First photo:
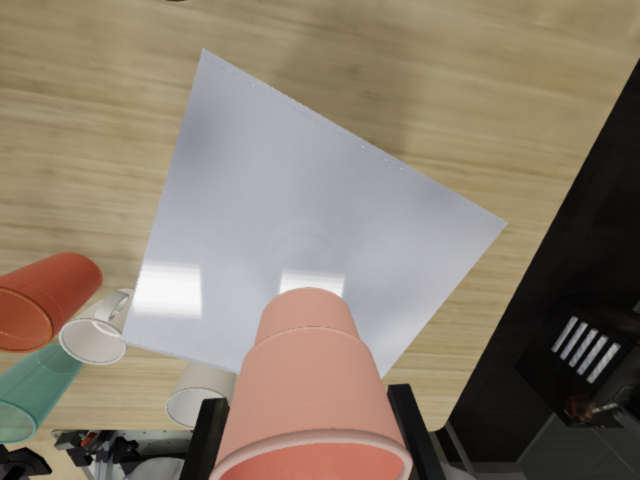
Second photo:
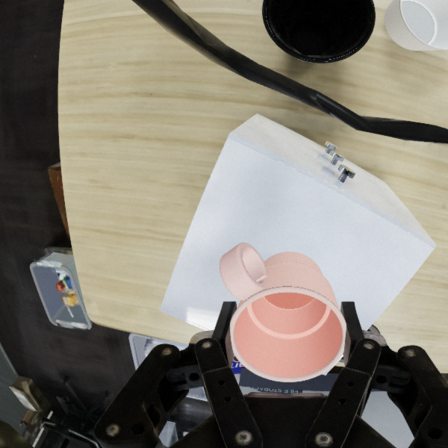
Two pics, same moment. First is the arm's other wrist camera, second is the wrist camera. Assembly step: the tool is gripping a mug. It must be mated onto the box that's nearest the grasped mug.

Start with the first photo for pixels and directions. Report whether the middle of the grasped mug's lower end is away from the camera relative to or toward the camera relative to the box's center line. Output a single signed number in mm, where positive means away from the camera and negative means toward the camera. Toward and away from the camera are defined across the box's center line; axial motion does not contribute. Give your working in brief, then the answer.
The first photo: leading end at x=306, y=319, box at x=306, y=284
The second photo: leading end at x=289, y=282, box at x=288, y=281
Let g be the gap along the axis, d the offset away from the first photo's camera, and s the offset to the right in the first photo
s ≈ -1.1 mm
In the first photo it looks 17.9 mm out along the axis: 0.55 g + 0.83 d + 0.01 s = 17.9
In the second photo it looks 0.0 mm out along the axis: 0.56 g - 0.83 d + 0.03 s = 0.0
Solving: g = 16.2 mm, d = 10.9 mm
Answer: 10.9
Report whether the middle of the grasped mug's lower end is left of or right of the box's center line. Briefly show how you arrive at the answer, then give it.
Leading end at x=306, y=319, box at x=306, y=284
Gap along the axis ≈ 16.0 mm
Pushed straight on, it lands at x=305, y=300
Its miss has a component of 2.0 px left
Scale that way ≈ 1.74 px/mm
Offset = 2.0 / 1.74 = 1.1 mm
Answer: left
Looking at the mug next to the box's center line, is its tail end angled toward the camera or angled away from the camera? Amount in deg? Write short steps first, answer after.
Leading end at x=306, y=319
50 mm back along its center line: x=311, y=426
If it were straight, that would be at x=311, y=417
The difference has a component of 10.7 px away from the camera
At about 1.77 px/mm, that's 10.7 / 1.77 = 6.0 mm
Its tail end leans asin(6.0 / 50) = 7° that way, so its leading end points toward the camera
Answer: away, 7 deg
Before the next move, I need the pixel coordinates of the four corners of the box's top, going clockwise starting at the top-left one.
x=202, y=46, x=509, y=222, x=360, y=406, x=118, y=342
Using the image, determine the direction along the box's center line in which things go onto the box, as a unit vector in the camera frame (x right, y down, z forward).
[-0.08, -0.40, 0.91]
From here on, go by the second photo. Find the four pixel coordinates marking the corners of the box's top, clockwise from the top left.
x=229, y=132, x=437, y=245, x=325, y=375, x=159, y=310
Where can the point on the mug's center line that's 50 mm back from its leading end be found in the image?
x=288, y=322
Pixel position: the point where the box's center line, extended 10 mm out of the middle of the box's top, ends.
x=288, y=289
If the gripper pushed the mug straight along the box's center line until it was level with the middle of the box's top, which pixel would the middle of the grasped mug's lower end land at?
x=289, y=269
